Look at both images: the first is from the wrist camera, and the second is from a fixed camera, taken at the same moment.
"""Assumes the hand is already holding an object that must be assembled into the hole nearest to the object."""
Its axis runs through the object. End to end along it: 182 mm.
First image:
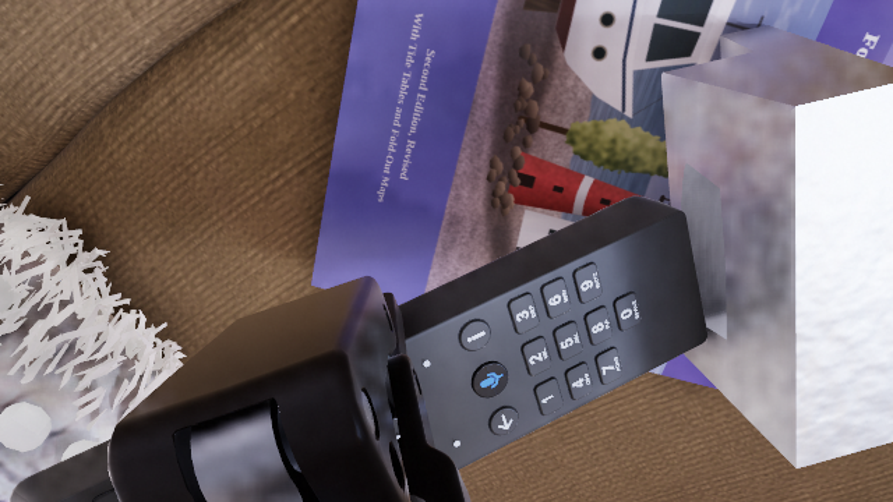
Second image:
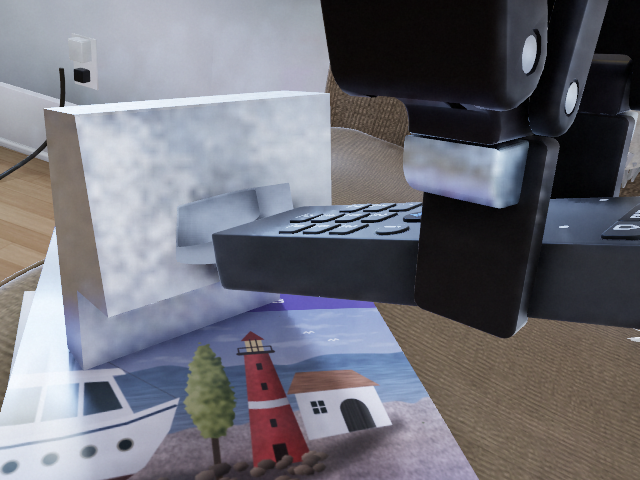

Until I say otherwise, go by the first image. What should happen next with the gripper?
Swing the object's back end 11° up in the image and 7° farther from the camera, pivoting on its leading end. Shift the object 1.4 mm up in the image and 11.6 mm closer to the camera. Then guide it straight in.
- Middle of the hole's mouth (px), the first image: (702, 252)
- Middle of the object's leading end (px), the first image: (675, 264)
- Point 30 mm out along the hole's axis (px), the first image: (599, 278)
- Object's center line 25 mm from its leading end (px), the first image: (604, 299)
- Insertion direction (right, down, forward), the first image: [0.97, -0.23, 0.08]
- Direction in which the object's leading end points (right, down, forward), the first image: [0.89, -0.40, 0.22]
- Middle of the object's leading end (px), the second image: (263, 249)
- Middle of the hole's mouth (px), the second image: (239, 225)
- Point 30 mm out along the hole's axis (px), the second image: (295, 246)
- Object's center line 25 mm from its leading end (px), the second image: (314, 251)
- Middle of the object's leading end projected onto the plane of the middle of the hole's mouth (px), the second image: (257, 246)
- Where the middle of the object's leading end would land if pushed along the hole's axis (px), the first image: (687, 261)
